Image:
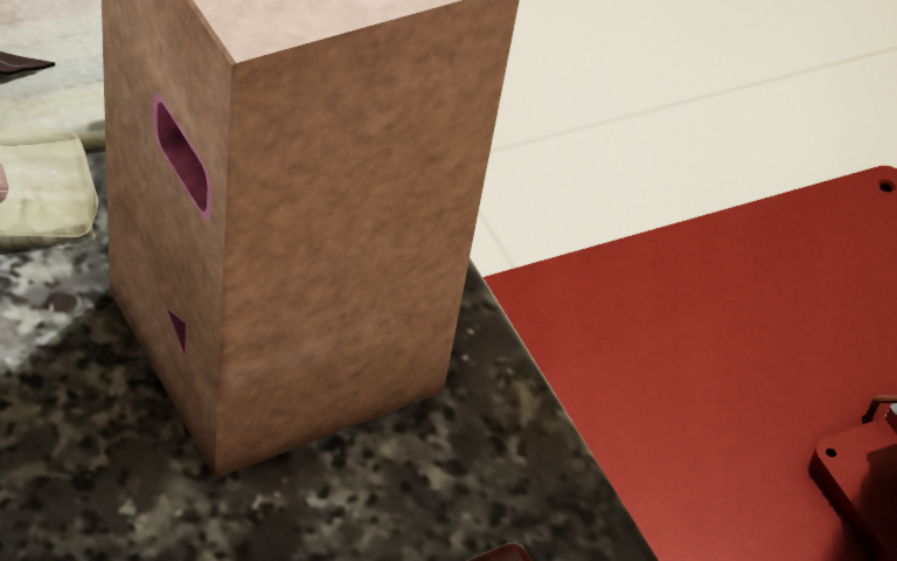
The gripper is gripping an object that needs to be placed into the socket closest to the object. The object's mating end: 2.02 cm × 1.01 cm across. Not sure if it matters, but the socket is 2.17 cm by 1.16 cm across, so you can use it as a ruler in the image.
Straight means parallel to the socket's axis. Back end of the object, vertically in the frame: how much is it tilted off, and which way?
18.1°, up
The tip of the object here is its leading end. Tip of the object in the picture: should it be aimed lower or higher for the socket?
higher
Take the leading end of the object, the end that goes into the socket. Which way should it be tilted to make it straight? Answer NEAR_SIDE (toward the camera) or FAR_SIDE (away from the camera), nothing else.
NEAR_SIDE
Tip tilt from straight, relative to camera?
3.9° away from the camera.
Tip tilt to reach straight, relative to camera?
3.9° toward the camera.
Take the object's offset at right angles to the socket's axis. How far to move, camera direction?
2.7 mm away from the camera.
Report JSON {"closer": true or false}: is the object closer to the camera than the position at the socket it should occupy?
{"closer": true}
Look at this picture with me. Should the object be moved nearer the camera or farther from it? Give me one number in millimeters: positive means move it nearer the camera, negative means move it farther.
-2.7 mm
